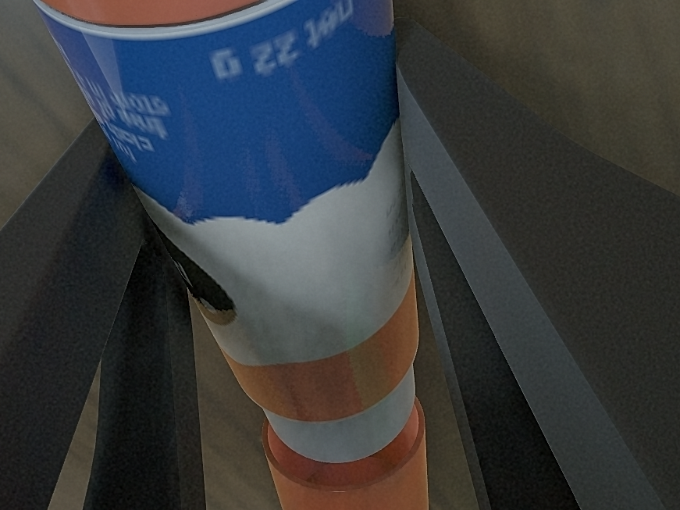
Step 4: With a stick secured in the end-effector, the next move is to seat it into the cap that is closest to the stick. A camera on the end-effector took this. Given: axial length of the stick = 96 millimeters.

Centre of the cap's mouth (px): (342, 423)
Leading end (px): (339, 391)
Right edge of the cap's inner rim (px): (417, 410)
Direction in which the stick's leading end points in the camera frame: [0.15, 0.54, 0.83]
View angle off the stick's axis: 27 degrees
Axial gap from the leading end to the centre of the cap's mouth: 7.5 mm
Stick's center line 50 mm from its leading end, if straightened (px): (289, 97)
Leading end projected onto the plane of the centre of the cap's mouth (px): (344, 422)
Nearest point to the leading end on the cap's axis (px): (336, 392)
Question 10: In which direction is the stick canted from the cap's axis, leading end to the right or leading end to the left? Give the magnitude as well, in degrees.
Right, 3 degrees
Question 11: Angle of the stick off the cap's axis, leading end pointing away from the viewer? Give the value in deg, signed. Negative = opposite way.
+17
